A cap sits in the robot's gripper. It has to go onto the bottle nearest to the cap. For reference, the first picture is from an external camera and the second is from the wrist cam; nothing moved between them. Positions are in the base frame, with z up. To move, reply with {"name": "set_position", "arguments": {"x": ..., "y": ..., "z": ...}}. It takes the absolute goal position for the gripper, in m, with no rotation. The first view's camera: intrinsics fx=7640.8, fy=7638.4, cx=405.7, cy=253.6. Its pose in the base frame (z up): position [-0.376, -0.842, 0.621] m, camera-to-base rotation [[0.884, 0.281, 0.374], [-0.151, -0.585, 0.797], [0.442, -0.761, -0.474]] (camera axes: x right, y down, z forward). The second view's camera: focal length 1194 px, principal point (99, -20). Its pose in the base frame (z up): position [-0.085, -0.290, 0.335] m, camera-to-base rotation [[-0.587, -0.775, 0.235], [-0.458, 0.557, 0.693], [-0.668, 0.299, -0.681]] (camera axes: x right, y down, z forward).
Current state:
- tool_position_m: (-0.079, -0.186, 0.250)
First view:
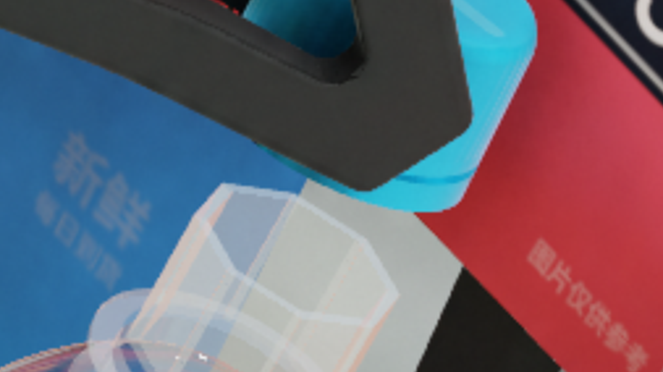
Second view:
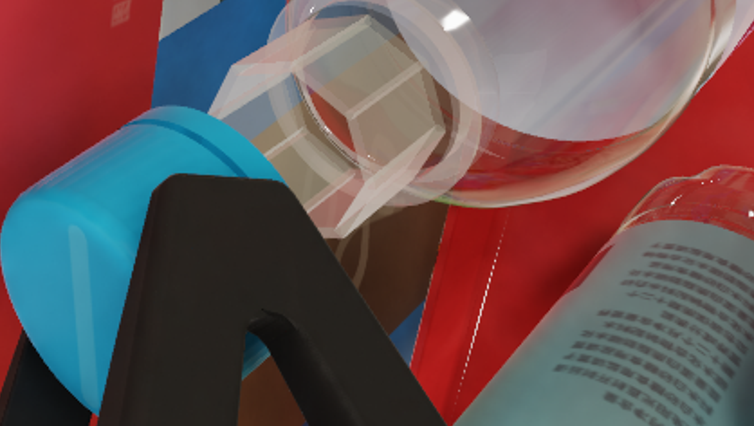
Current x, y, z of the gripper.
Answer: (-0.079, -0.186, 0.250)
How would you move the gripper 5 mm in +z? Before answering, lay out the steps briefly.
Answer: Now at (-0.079, -0.186, 0.250)
Move by (0.000, 0.000, 0.005)
x: -0.079 + 0.000 = -0.079
y: -0.186 + 0.000 = -0.186
z: 0.250 + 0.005 = 0.255
=> {"name": "set_position", "arguments": {"x": -0.079, "y": -0.186, "z": 0.255}}
